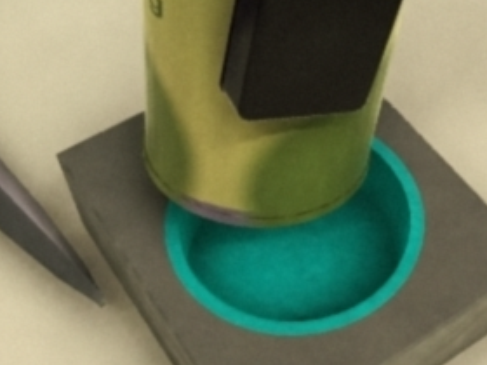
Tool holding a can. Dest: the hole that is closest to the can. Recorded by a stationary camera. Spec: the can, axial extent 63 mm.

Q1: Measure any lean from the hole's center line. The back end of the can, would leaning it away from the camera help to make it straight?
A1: No

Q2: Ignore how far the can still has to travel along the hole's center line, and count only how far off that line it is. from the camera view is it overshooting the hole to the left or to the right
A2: to the left

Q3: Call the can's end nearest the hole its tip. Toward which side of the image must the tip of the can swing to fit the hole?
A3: Right

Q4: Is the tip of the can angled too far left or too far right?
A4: Too far left

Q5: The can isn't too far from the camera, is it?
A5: Yes, it is.

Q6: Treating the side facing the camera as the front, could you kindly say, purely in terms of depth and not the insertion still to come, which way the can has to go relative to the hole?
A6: Toward the front
